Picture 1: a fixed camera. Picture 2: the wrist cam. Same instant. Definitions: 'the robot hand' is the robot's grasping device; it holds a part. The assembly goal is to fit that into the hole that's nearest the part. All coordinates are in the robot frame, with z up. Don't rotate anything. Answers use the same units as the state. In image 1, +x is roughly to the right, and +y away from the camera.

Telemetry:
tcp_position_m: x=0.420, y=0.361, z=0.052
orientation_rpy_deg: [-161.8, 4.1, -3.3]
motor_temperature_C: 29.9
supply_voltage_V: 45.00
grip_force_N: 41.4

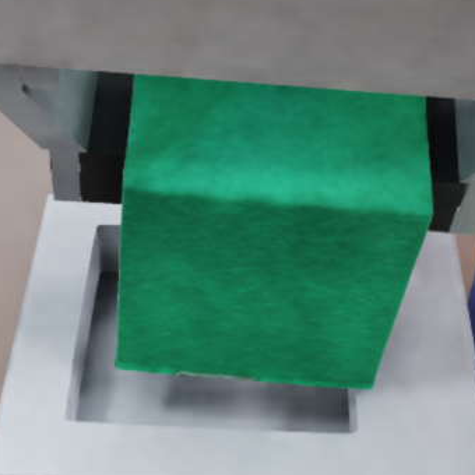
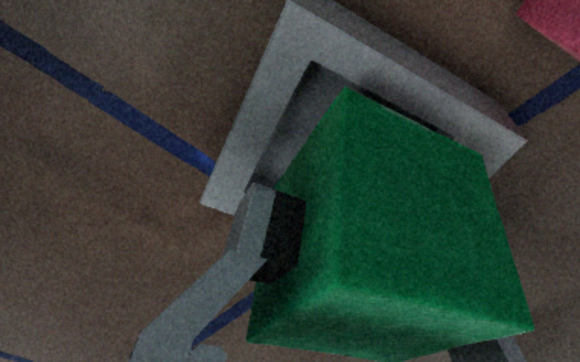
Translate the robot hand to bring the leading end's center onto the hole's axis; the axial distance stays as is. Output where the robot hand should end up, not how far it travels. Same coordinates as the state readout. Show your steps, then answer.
Now at x=0.420, y=0.361, z=0.052
Move by x=-0.006, y=-0.006, z=0.000
x: 0.420 - 0.006 = 0.414
y: 0.361 - 0.006 = 0.355
z: 0.052 + 0.000 = 0.052
=> x=0.414, y=0.355, z=0.052
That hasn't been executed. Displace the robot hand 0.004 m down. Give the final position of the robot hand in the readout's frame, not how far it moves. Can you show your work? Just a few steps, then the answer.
Now at x=0.420, y=0.361, z=0.052
Move by x=0.000, y=0.000, z=-0.004
x: 0.420 + 0.000 = 0.420
y: 0.361 + 0.000 = 0.361
z: 0.052 - 0.004 = 0.048
=> x=0.420, y=0.361, z=0.048
